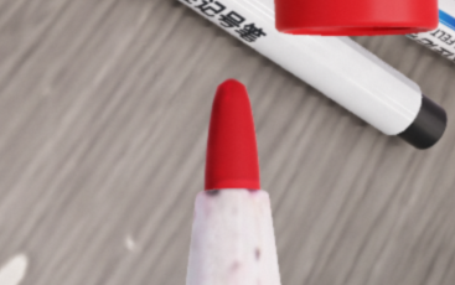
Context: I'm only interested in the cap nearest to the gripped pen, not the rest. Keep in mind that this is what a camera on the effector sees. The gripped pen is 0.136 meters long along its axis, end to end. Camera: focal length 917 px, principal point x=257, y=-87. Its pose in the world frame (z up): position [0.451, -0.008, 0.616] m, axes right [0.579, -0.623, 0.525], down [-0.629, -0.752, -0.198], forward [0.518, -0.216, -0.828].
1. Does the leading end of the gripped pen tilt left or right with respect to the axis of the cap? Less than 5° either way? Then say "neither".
neither

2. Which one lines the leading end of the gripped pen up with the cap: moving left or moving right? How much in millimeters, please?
Right, 8.2 mm

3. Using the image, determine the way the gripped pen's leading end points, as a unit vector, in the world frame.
[0.77, 0.62, -0.16]

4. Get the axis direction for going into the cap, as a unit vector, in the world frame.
[0.71, 0.70, 0.03]

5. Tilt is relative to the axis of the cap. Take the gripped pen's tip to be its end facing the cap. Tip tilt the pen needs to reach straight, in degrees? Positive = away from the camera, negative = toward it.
-12°

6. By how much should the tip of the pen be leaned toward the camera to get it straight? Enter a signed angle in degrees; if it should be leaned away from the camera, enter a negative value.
12°

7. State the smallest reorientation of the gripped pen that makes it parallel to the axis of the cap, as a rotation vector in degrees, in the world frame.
[8, -8, 6]
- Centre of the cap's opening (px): x=356, y=31
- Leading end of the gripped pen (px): x=231, y=79
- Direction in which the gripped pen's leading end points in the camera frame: [-0.02, -0.92, 0.40]
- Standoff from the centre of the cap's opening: 3.1 mm
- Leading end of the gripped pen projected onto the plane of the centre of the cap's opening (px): x=231, y=31
